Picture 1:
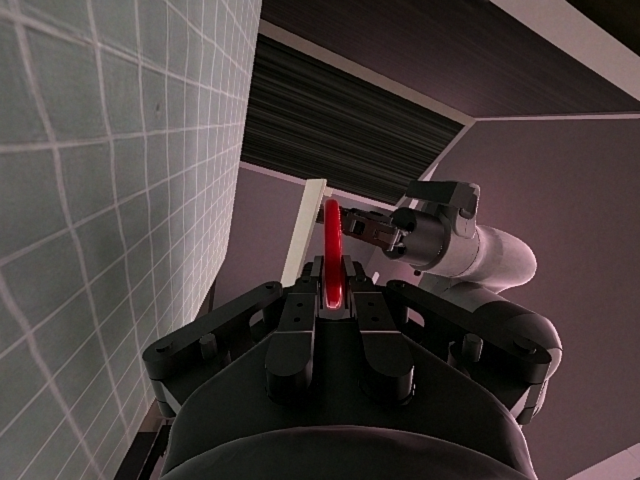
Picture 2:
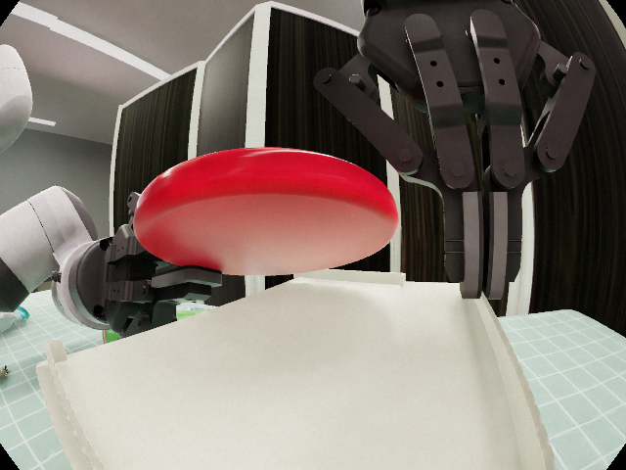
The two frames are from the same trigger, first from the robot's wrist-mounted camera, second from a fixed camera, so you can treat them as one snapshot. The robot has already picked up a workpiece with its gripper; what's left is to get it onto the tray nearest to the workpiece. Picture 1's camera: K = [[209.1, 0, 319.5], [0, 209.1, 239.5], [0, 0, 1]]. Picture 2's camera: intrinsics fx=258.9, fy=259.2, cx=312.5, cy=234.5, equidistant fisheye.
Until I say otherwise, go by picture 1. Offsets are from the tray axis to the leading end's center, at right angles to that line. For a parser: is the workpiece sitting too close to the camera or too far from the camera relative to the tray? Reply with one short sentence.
It is too close to the camera.
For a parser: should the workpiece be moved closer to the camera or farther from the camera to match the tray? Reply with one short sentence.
It should be moved farther from the camera.
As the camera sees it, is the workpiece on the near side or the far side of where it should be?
the near side
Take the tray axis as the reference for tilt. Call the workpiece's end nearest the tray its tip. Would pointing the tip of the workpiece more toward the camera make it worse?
No
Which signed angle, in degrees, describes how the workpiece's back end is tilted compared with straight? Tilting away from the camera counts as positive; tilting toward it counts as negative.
-18°
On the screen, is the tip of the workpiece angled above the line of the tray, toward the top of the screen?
No
